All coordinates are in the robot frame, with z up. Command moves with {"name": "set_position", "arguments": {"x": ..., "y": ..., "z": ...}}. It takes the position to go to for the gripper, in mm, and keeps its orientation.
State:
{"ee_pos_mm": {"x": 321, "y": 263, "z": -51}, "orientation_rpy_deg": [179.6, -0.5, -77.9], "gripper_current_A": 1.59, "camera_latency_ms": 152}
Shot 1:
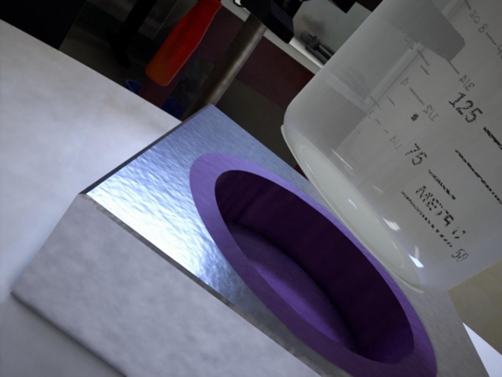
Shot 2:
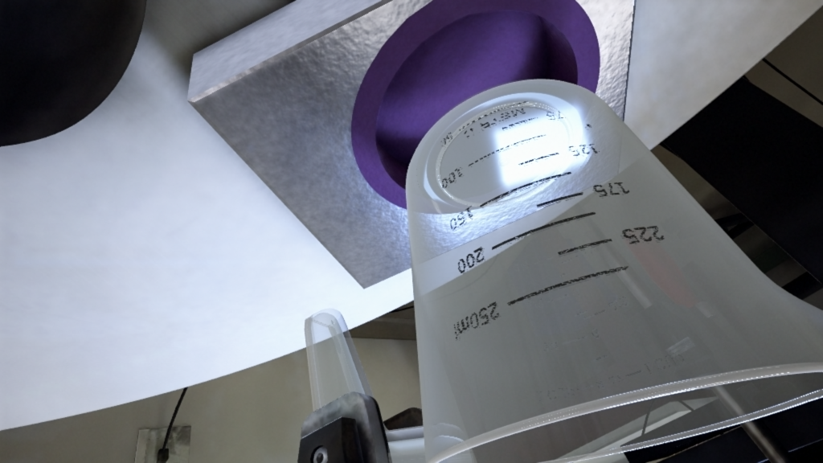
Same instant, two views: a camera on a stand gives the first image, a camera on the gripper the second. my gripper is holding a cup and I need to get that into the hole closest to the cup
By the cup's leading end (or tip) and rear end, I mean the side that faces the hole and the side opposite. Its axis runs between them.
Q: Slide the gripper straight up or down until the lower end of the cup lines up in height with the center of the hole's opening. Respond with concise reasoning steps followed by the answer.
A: Now at {"x": 321, "y": 263, "z": -51}
Move by {"x": 0, "y": 0, "z": -16}
x: 321 + 0 = 321
y: 263 + 0 = 263
z: -51 - 16 = -67
=> {"name": "set_position", "arguments": {"x": 321, "y": 263, "z": -67}}

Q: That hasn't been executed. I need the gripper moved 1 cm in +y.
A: {"name": "set_position", "arguments": {"x": 321, "y": 273, "z": -51}}
